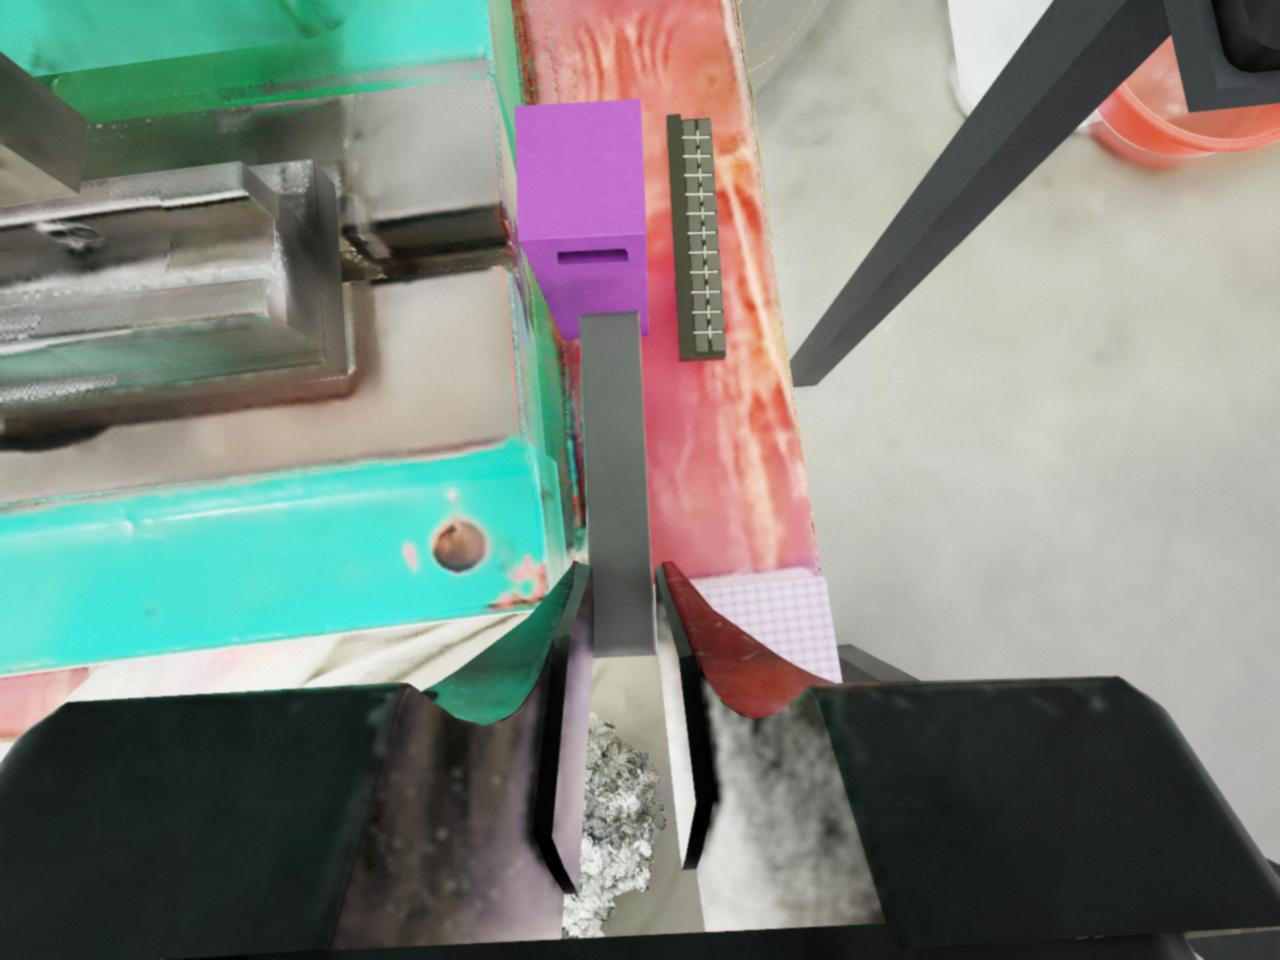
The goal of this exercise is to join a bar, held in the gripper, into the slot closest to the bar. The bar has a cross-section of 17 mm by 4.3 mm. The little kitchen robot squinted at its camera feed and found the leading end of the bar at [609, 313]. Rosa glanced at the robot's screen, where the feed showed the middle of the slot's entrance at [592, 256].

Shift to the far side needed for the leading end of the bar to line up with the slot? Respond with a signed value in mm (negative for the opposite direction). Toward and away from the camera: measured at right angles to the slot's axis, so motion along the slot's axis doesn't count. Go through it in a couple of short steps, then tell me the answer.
Leading end at [609, 313], slot at [592, 256]
Gap along the axis ≈ 12.4 mm
Pushed straight in, it lands at [607, 271]
Its miss has a component of 14.7 px to the far side
Scale that way ≈ 1.76 px/mm
Offset = 14.7 / 1.76 = 8.4 mm
Final answer: -8.4

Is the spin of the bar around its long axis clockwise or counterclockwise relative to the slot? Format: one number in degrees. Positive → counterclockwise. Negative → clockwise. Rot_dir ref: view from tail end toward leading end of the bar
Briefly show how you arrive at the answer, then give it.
Across its leading end, its midline runs from [579, 315] to [639, 311]
Matched to the slot, that would run from [579, 314] to [639, 311]
So it's rolled about 1° counterclockwise
Final answer: 1

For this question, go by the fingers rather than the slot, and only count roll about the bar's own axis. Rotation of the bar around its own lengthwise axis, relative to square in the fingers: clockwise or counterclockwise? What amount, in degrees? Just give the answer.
4° counterclockwise

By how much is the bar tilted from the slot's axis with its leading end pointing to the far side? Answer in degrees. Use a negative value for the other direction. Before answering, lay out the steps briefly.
If it were straight, the bar would be seen about 67° from end-on
It's seen about 66° from end-on
Its tail end leans 67 - 66 = 1° to the near side, so its leading end points to the far side
Final answer: 1

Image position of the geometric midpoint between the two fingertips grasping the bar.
[620, 559]

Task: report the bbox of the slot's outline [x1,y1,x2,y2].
[555, 248, 628, 264]

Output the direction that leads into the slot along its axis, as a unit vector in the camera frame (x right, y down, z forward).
[-0.04, -0.99, 0.11]

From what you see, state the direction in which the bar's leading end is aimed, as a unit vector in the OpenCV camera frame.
[-0.05, -0.99, 0.13]
